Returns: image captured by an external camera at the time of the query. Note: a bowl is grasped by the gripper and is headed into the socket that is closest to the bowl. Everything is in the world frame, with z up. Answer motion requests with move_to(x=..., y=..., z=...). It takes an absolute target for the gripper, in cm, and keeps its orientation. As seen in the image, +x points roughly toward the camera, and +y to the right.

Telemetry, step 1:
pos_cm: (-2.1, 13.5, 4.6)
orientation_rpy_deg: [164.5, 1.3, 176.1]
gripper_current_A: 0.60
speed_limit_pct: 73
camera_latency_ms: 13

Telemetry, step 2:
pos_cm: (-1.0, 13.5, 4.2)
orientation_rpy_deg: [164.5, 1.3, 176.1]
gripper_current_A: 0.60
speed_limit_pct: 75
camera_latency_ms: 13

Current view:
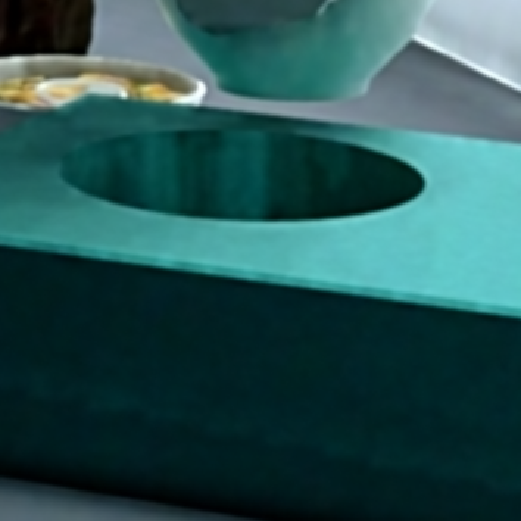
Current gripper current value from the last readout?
0.60 A

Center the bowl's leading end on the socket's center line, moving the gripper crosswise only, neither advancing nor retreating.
move_to(x=1.8, y=13.3, z=4.2)

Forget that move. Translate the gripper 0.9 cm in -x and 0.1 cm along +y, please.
move_to(x=-1.9, y=13.6, z=4.2)
